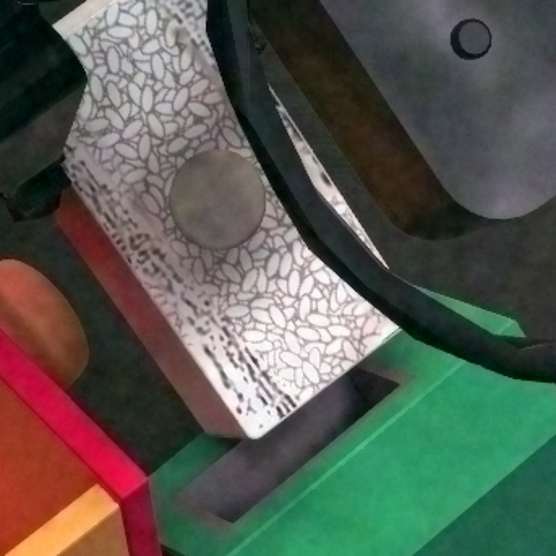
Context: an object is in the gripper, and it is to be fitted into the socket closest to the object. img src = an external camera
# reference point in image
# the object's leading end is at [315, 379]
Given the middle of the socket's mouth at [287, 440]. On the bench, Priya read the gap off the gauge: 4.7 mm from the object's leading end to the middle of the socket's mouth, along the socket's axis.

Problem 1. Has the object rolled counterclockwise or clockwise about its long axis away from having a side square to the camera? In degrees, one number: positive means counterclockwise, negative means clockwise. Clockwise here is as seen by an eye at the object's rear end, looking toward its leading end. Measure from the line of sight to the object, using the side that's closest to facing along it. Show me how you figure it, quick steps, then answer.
Across its leading end, its midline runs from [232, 442] to [397, 316]
Square to the camera, that would run from [226, 439] to [404, 318]
So it's rolled about 16° counterclockwise
Answer: 16

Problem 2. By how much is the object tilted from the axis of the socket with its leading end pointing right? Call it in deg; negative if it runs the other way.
1

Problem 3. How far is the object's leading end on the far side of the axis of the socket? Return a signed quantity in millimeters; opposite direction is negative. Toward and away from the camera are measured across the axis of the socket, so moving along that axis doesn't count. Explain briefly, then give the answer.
Leading end at [315, 379], socket at [287, 440]
Gap along the axis ≈ 4.7 mm
Pushed straight in, it lands at [329, 401]
Its miss has a component of 9.5 px to the far side
Scale that way ≈ 2.57 px/mm
Offset = 9.5 / 2.57 = 3.7 mm
Answer: 3.7

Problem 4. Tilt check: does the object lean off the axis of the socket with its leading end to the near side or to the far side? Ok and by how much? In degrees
Near side, 12 deg

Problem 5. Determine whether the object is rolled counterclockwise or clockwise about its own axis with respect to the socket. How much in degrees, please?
0 deg

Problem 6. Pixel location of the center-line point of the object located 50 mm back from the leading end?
[141, 123]

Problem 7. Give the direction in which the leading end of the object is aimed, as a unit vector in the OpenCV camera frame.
[0.54, 0.81, 0.25]

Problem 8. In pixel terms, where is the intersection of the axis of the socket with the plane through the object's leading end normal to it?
[272, 418]

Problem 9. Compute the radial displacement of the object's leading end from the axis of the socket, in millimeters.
9.9 mm
